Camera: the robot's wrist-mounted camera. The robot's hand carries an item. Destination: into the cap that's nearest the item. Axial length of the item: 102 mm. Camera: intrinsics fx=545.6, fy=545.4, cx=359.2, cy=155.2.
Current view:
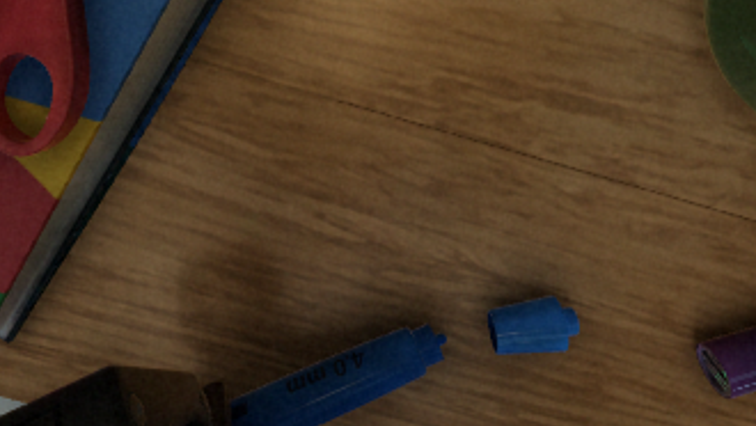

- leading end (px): x=446, y=336
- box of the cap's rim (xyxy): [487, 311, 497, 352]
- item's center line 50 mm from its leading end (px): x=305, y=399
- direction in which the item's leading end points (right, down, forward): [0.92, -0.38, 0.07]
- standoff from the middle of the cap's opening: 15.4 mm
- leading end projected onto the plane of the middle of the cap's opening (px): x=492, y=330
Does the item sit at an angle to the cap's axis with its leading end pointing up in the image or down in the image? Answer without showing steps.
up
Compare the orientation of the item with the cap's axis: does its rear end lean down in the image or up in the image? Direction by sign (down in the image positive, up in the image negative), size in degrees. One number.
15
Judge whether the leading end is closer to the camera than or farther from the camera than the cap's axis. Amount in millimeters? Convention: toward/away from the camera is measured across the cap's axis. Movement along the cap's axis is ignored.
Hard to tell from this view: probably between 6.0 mm closer and 15.0 mm farther. I'd look again from closer, or from another side.
